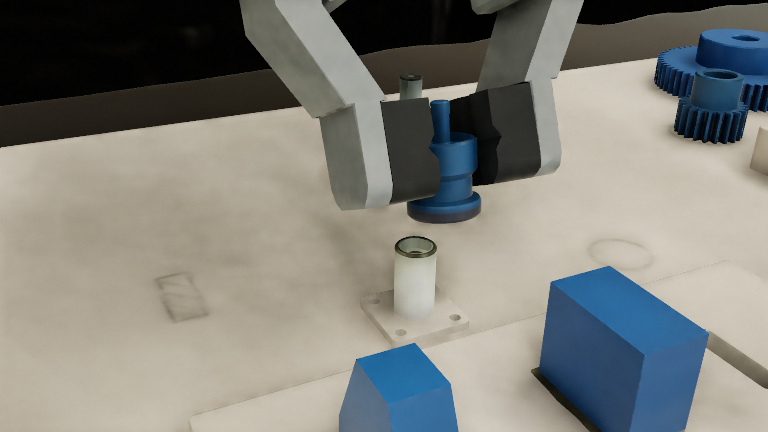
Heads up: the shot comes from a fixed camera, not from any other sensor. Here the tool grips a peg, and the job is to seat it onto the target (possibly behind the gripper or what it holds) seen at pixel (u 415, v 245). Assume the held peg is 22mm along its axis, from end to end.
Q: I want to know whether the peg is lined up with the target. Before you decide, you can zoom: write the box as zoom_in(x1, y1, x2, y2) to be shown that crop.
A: zoom_in(280, 60, 550, 330)
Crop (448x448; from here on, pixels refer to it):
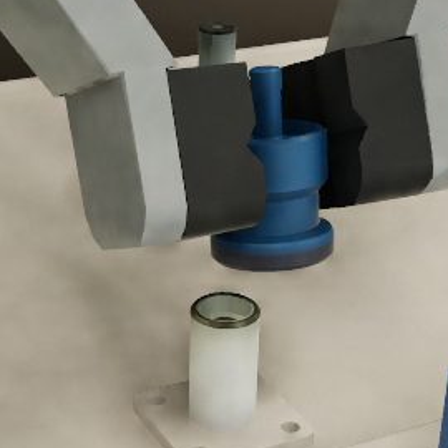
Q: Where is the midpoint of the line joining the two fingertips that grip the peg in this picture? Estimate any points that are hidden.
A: (283, 228)
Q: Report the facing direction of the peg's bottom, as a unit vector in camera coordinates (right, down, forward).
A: [0.06, 0.96, 0.28]
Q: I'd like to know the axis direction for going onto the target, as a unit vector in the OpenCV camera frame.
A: [-0.01, 0.89, 0.45]
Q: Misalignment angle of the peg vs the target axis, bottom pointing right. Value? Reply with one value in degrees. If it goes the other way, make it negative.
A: 5
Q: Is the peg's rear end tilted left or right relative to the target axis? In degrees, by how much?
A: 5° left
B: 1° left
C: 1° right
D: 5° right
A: A
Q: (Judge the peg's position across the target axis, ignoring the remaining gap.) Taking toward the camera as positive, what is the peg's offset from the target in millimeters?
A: -2 mm
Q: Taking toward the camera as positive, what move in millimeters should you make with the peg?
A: 2 mm
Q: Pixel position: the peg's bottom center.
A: (272, 254)
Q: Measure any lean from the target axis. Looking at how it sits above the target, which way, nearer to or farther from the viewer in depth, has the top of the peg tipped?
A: Away from the viewer
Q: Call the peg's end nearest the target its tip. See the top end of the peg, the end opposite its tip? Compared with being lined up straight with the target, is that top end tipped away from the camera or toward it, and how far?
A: Away from the camera, 10 degrees.
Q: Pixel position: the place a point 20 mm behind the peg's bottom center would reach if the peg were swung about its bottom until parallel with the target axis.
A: (280, 92)
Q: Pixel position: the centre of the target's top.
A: (225, 307)
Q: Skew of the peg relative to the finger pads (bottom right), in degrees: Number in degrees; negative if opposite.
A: 0
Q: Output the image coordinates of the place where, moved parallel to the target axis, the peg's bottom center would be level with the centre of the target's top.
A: (270, 303)
